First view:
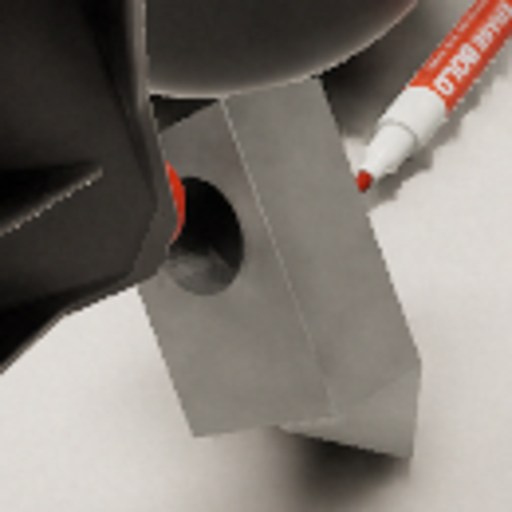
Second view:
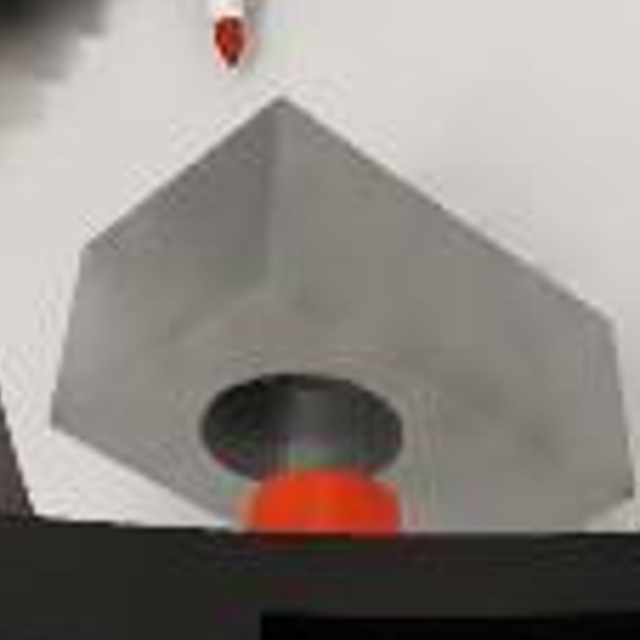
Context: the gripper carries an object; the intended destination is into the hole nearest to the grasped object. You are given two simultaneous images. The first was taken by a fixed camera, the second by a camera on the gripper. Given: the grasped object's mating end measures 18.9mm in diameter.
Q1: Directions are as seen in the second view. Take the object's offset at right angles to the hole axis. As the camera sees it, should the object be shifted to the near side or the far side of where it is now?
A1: the far side
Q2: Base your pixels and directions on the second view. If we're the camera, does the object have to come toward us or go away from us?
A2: away from us
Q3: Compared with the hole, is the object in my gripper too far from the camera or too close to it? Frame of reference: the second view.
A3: It's too close to the camera.
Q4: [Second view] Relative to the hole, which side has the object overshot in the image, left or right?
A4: Right
